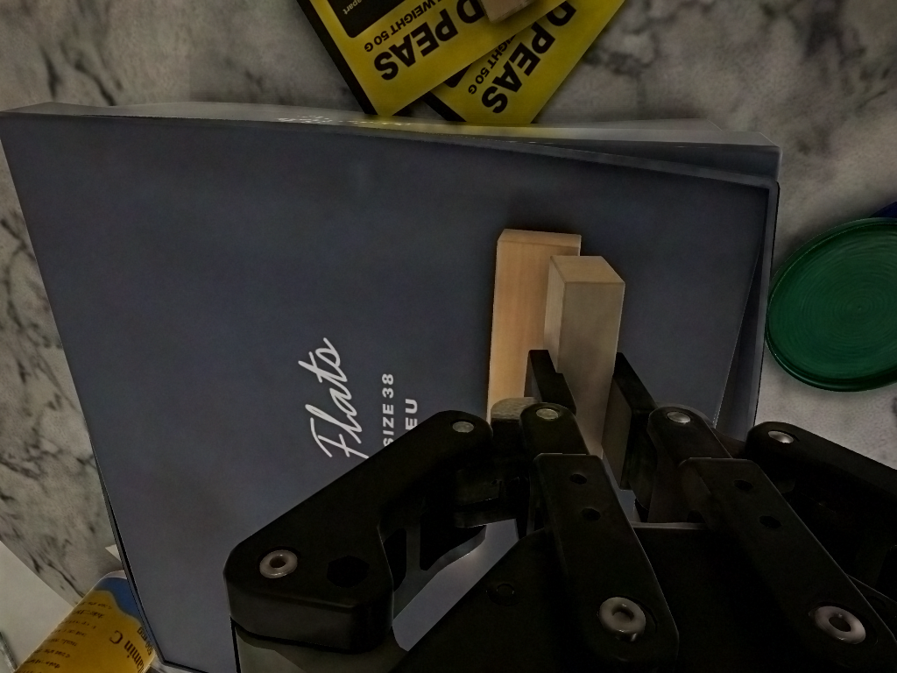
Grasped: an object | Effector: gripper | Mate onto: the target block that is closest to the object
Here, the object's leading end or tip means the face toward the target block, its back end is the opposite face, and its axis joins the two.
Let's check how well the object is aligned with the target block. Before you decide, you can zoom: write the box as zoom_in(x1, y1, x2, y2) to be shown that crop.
zoom_in(390, 170, 790, 570)
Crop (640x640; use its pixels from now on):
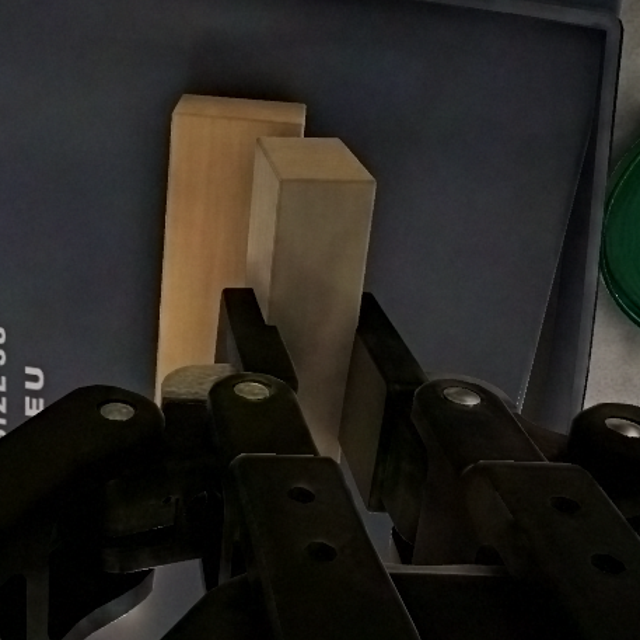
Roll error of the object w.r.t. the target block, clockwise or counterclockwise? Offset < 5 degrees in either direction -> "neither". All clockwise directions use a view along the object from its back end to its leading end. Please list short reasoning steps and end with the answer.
Across its leading end, its midline runs from (240, 330) to (318, 332)
Matched to the target block, that would run from (240, 329) to (317, 332)
So it's rolled about 1° counterclockwise
Final answer: neither
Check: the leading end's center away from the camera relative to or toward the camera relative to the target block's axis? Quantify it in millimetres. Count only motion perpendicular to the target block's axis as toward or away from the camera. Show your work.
Leading end at (279, 331), target block at (221, 294)
Gap along the axis ≈ 15.6 mm
Pushed straight on, it lands at (282, 294)
Its miss has a component of 9.3 px toward the camera
Scale that way ≈ 4.37 px/mm
Offset = 9.3 / 4.37 = 2.1 mm
Final answer: 2.1 mm toward
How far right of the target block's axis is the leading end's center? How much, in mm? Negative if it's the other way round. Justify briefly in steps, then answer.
Leading end at (279, 331), target block at (221, 294)
Gap along the axis ≈ 15.6 mm
Pushed straight on, it lands at (282, 294)
Its miss has a component of 60.6 px right
Scale that way ≈ 4.93 px/mm
Offset = 60.6 / 4.93 = 12.3 mm
Final answer: 12.3
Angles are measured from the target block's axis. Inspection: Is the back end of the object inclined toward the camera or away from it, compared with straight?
The back end is inclined 3° toward the camera.
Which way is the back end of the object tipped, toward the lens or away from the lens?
Toward the lens
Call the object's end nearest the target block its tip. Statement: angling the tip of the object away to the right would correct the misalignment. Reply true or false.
true
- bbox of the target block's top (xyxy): [150, 110, 307, 453]
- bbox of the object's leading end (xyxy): [227, 135, 340, 497]
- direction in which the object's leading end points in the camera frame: [0.02, -0.38, 0.92]
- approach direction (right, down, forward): [0.22, -0.41, 0.88]
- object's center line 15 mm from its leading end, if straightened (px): (275, 371)
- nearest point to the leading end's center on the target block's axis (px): (213, 330)
